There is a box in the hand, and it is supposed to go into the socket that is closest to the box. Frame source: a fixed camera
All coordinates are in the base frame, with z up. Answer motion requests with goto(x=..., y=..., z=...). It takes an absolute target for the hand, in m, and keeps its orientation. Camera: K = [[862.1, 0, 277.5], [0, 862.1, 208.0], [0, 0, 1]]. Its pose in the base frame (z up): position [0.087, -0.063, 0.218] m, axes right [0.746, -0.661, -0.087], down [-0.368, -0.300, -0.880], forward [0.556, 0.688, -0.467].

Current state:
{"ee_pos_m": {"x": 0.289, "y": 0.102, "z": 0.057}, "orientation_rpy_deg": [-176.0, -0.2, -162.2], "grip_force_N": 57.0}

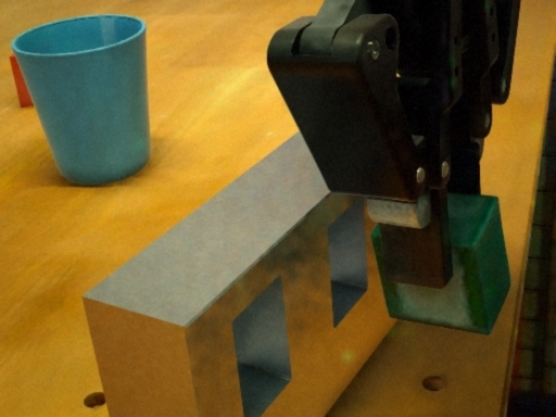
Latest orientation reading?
[-176.0, -0.2, -162.2]
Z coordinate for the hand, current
0.057
